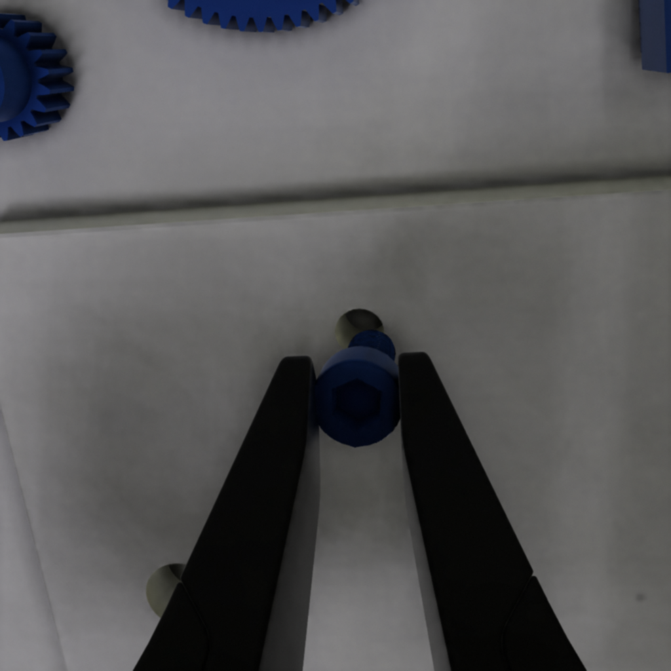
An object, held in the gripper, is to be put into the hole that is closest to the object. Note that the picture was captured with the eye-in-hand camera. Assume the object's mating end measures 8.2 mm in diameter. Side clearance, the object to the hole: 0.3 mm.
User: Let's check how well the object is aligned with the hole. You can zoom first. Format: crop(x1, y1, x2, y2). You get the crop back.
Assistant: crop(250, 260, 470, 480)
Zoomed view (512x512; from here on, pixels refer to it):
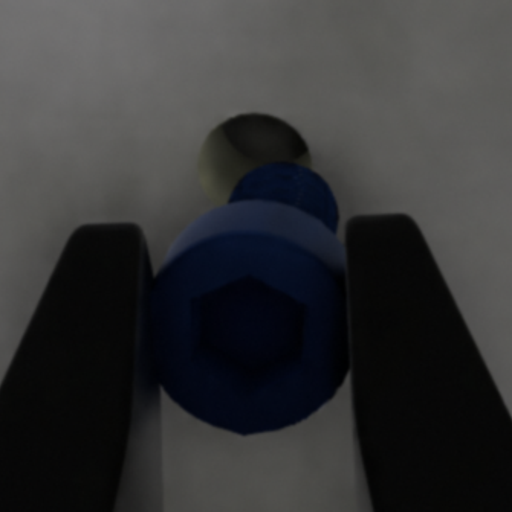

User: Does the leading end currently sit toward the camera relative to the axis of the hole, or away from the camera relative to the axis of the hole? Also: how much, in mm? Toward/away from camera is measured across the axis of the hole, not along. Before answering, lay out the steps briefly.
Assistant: Leading end at (282, 213), hole at (255, 168)
Gap along the axis ≈ 9.8 mm
Pushed straight in, it lands at (293, 169)
Its miss has a component of 9.2 px toward the camera
Scale that way ≈ 11.81 px/mm
Offset = 9.2 / 11.81 = 0.8 mm
Answer: Toward, 0.8 mm

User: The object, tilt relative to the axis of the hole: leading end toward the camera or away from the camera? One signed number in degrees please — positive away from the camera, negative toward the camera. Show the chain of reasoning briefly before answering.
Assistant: Leading end at (282, 213)
20 mm back along its center line: (259, 295)
If it were straight, that would be at (255, 325)
The difference has a component of 29.2 px toward the camera
At about 14.17 px/mm, that's 29.2 / 14.17 = 2.1 mm
Its back end leans asin(2.1 / 20) = 6° that way, so its leading end points away from the camera
Answer: 6

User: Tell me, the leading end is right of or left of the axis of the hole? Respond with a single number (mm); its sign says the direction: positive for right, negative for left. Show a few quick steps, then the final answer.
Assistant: Leading end at (282, 213), hole at (255, 168)
Gap along the axis ≈ 9.8 mm
Pushed straight in, it lands at (293, 169)
Its miss has a component of 37.3 px right
Scale that way ≈ 12.64 px/mm
Offset = 37.3 / 12.64 = 3.0 mm
Answer: 3.0

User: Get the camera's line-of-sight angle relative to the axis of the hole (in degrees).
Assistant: 21°

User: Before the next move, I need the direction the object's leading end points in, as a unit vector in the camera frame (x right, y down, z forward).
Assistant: [0.12, -0.24, 0.96]

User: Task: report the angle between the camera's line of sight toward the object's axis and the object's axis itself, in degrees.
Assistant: 16°

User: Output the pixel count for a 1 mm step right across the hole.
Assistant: 12.6
